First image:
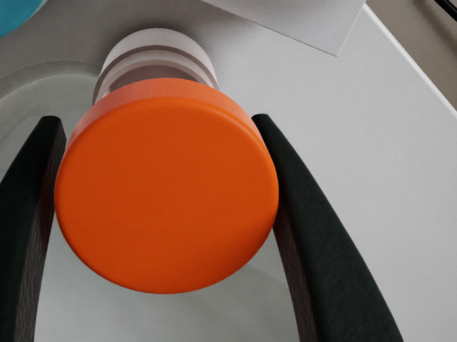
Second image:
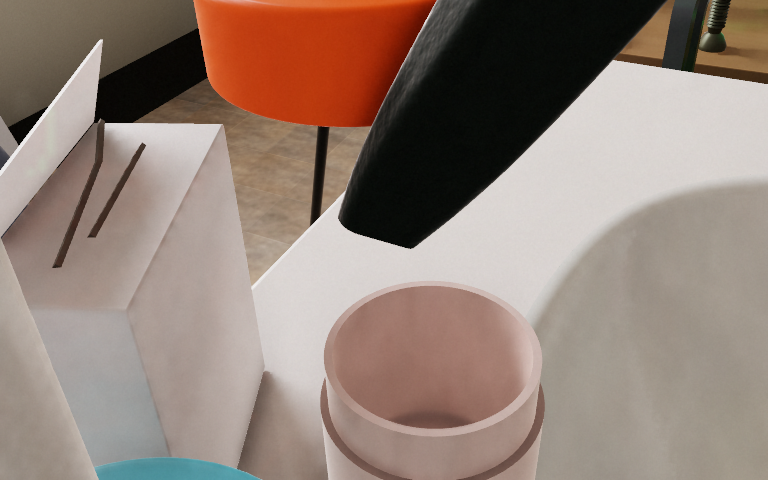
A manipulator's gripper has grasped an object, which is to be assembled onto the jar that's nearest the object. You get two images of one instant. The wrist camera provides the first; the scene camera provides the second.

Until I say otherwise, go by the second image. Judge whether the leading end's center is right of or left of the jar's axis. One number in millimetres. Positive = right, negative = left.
-12.6
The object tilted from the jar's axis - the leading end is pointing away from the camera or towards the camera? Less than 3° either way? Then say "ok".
ok
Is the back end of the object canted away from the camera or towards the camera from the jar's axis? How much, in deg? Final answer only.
0.9° away
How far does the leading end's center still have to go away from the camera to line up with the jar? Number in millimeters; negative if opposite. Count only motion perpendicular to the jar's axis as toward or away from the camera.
-0.5
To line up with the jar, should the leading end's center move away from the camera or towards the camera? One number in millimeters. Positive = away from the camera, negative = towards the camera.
-0.5
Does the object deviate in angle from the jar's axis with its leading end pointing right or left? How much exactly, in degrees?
0.6° right
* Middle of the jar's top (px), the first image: (157, 121)
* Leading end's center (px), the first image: (168, 175)
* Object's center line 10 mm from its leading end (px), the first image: (168, 192)
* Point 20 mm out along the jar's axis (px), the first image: (156, 141)
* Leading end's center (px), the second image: (364, 56)
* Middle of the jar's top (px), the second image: (432, 349)
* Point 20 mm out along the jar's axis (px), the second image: (432, 283)
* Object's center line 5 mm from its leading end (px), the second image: (362, 29)
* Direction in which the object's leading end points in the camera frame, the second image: [0.04, 0.81, 0.58]
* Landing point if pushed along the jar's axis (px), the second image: (377, 349)
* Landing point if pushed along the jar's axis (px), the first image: (167, 93)
